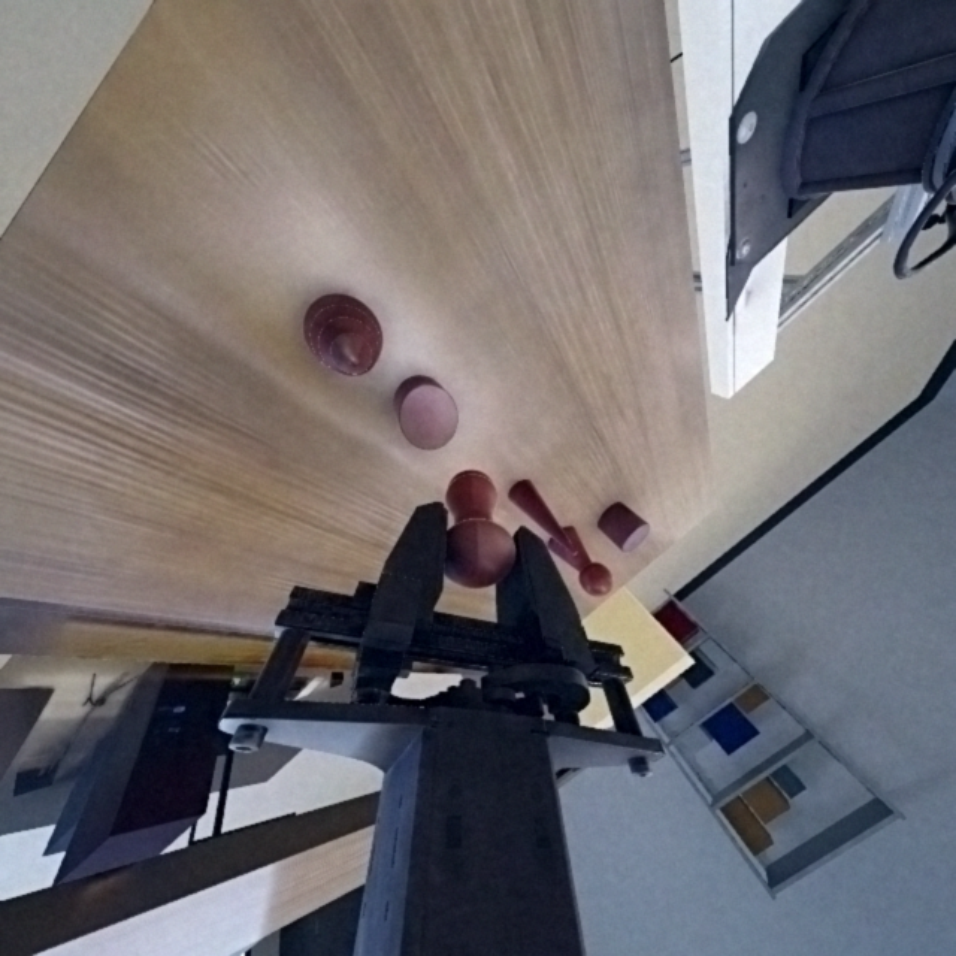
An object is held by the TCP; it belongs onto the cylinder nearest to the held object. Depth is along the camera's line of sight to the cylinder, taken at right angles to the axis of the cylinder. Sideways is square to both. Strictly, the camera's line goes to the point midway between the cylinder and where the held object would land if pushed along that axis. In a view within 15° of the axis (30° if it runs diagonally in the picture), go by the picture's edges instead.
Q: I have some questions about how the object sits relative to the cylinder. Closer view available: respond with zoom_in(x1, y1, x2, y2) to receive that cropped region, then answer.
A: zoom_in(330, 380, 660, 710)
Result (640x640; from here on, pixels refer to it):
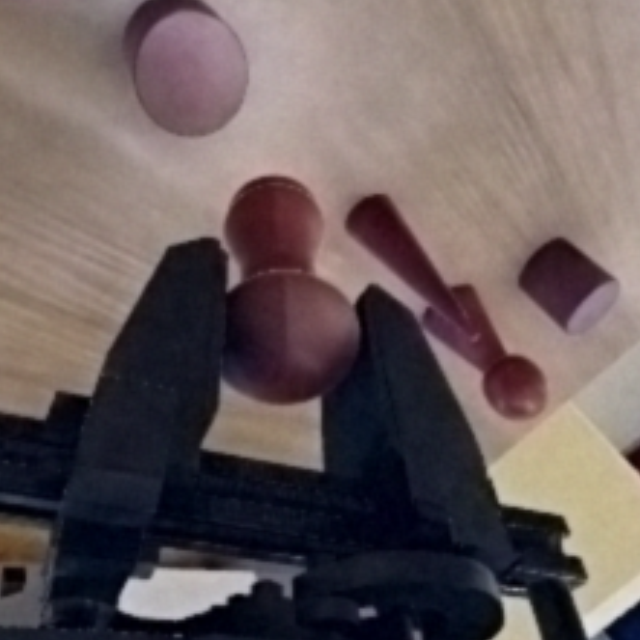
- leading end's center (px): (272, 213)
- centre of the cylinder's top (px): (193, 78)
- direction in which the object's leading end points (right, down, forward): [-0.07, -0.48, 0.88]
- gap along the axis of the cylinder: 45.2 mm
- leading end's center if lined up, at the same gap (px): (247, 156)
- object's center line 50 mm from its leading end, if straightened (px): (371, 360)
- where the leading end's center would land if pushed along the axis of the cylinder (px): (217, 131)

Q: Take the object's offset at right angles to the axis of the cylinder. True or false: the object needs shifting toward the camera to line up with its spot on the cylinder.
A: True

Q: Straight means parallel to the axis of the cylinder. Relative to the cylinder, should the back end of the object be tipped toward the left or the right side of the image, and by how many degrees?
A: Toward the right side, 14 degrees

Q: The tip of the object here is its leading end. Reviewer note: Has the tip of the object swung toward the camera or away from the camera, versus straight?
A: The tip has swung 16° away from the camera.
